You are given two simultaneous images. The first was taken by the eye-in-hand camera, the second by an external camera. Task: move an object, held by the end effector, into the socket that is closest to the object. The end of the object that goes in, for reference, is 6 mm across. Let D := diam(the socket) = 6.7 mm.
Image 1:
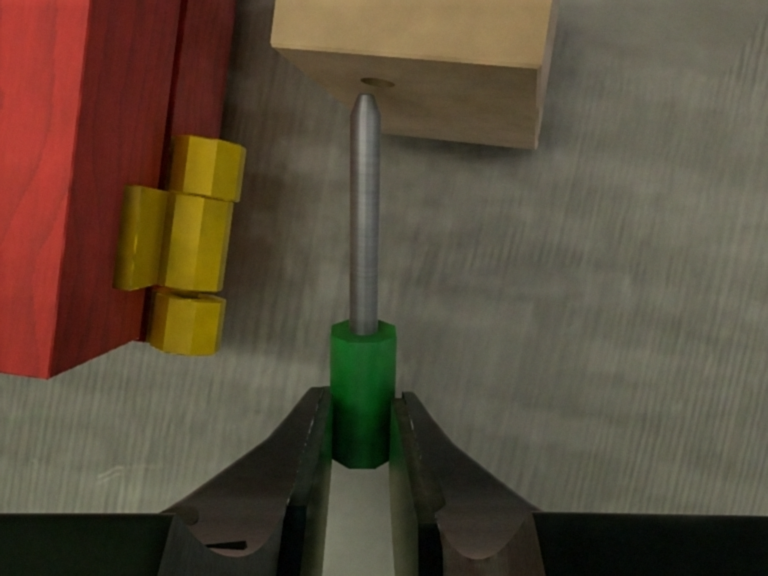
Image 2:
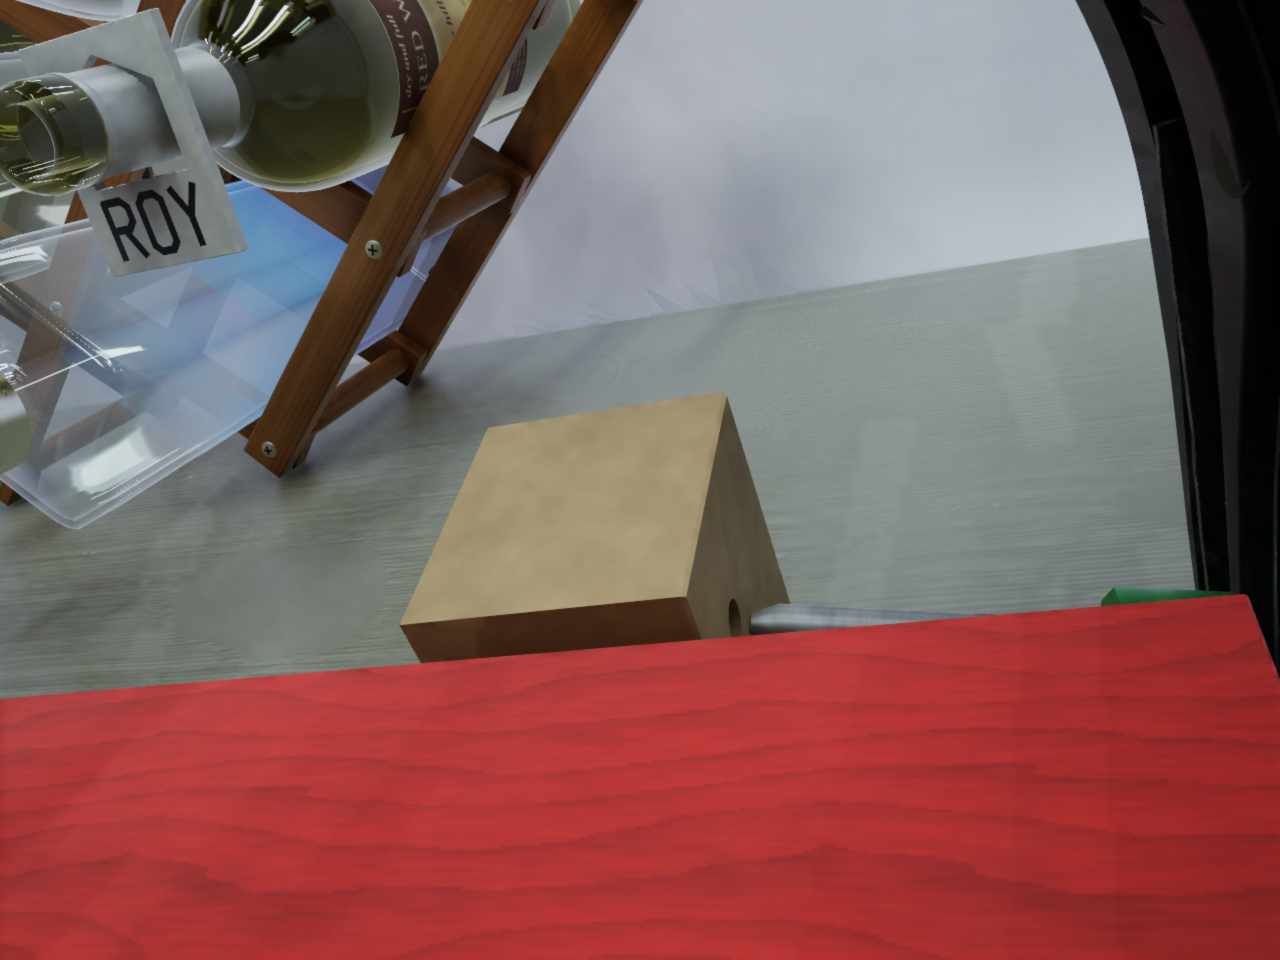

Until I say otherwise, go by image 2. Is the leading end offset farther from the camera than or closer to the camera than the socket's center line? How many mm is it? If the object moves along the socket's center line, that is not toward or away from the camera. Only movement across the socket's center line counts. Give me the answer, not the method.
2.0 mm closer
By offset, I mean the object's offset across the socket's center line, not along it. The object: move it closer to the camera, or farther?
Farther
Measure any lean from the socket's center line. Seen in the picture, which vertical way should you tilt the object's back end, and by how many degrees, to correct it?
Up, 8°
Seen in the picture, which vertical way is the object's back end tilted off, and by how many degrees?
Down, 8°
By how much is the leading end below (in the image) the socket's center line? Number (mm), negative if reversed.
+0.4
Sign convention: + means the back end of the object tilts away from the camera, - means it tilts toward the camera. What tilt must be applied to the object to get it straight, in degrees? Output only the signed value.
-13
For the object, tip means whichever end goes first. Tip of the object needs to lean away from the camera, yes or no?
Yes
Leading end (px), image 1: [365, 93]
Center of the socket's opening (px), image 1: [377, 82]
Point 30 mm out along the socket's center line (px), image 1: [356, 239]
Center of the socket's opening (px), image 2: [735, 622]
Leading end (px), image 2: [748, 624]
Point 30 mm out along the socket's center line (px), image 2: [953, 602]
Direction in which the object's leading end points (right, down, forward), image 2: [-0.99, -0.04, 0.11]
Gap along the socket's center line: 2.4 mm
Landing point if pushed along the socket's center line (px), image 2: [731, 625]
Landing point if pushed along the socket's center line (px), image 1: [367, 80]
